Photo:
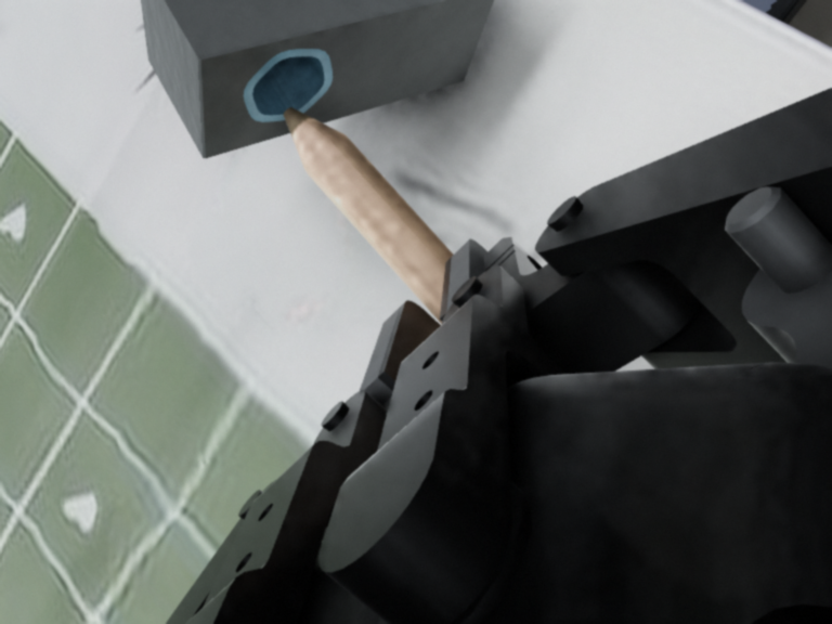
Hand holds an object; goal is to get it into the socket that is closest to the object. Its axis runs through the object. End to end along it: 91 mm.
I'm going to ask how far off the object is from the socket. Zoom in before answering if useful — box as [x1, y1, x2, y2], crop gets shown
[200, 30, 480, 310]
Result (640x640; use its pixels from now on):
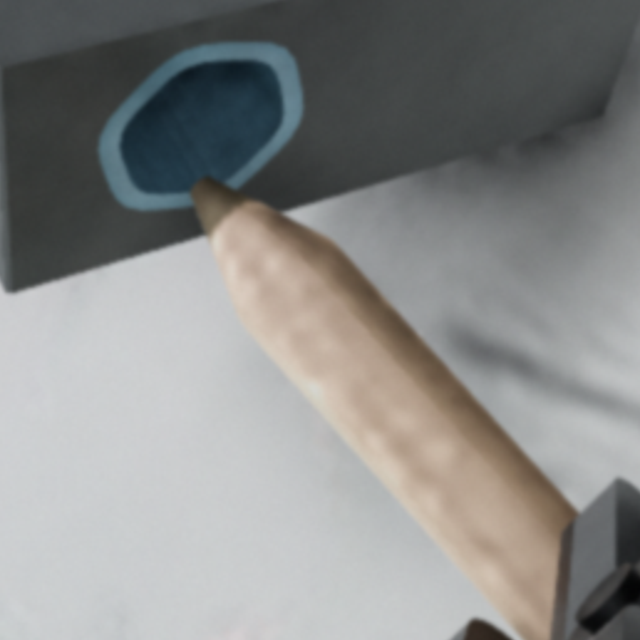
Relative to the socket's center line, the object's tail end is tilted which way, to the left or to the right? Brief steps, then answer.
Leading end at (200, 186)
30 mm back along its center line: (407, 416)
If it were straight, that would be at (351, 429)
The difference has a component of 55.0 px to the right
At about 10.9 px/mm, that's 55.0 / 10.9 = 5.0 mm
Its tail end leans asin(5.0 / 30) = 10° that way, so its leading end points to the left
Final answer: Right
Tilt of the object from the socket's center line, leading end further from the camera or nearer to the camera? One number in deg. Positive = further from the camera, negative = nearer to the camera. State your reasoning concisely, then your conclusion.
If it were straight, the object would be seen about 55° from end-on
It's seen about 67° from end-on
Its tail end leans 67 - 55 = 12° further from the camera, so its leading end points nearer to the camera
Final answer: -12
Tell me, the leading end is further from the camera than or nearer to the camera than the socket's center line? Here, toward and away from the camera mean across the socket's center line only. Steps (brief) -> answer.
Leading end at (200, 186), socket at (204, 129)
Gap along the axis ≈ 3.2 mm
Pushed straight in, it lands at (185, 162)
Its miss has a component of 18.0 px further from the camera
Scale that way ≈ 6.61 px/mm
Offset = 18.0 / 6.61 = 2.7 mm
Final answer: Further
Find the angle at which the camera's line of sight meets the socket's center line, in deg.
53°
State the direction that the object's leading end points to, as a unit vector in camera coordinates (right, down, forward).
[-0.66, -0.74, 0.09]
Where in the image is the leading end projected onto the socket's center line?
(219, 153)
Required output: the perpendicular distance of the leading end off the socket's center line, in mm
4.1 mm
